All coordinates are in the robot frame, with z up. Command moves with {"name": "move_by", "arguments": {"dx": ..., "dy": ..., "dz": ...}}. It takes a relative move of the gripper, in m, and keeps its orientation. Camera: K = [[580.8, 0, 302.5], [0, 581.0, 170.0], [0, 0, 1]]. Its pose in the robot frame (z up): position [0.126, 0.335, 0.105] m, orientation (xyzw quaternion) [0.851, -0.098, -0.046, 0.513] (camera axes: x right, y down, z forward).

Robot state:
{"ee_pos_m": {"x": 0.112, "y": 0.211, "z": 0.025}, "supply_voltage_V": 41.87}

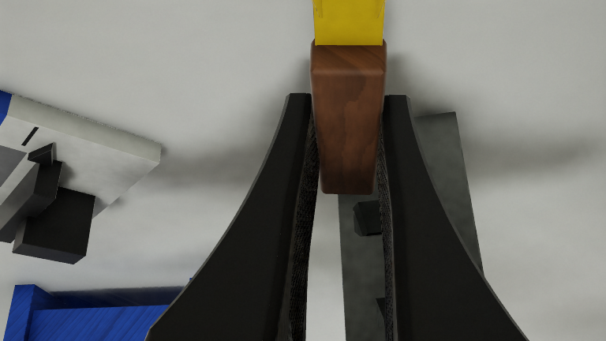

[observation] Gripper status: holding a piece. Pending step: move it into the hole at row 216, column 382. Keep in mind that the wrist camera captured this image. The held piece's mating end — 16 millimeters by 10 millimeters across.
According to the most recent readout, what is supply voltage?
41.87 V
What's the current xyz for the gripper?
{"x": 0.112, "y": 0.211, "z": 0.025}
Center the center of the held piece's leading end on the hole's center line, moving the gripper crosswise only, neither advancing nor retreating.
{"name": "move_by", "arguments": {"dx": 0.009, "dy": 0.000, "dz": 0.008}}
